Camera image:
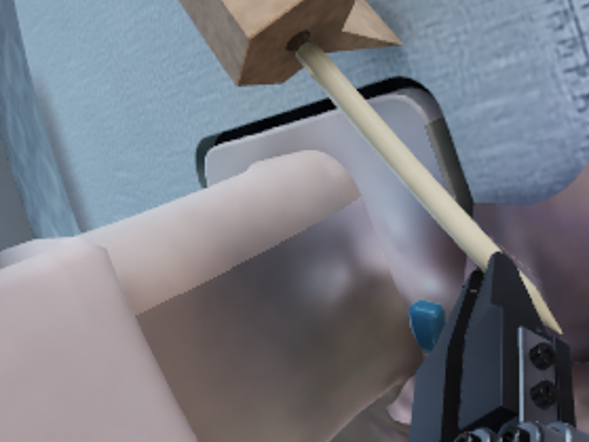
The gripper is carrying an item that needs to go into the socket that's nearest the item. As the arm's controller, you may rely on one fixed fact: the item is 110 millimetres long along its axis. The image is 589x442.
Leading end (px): (305, 49)
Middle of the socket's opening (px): (297, 41)
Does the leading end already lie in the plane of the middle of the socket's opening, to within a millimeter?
Yes
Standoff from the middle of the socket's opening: 0.5 mm
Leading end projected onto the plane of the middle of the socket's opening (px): (304, 47)
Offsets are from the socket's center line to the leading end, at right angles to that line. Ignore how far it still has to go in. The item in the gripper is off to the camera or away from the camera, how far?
Away from the camera, 6.8 mm.
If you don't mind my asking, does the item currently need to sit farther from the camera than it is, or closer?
closer
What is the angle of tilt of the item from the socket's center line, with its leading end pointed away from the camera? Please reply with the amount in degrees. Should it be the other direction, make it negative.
-1
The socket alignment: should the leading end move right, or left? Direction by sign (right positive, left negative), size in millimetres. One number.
-0.2
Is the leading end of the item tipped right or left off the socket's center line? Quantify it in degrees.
1° left
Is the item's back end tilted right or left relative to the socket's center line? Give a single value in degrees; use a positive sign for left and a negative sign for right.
-1
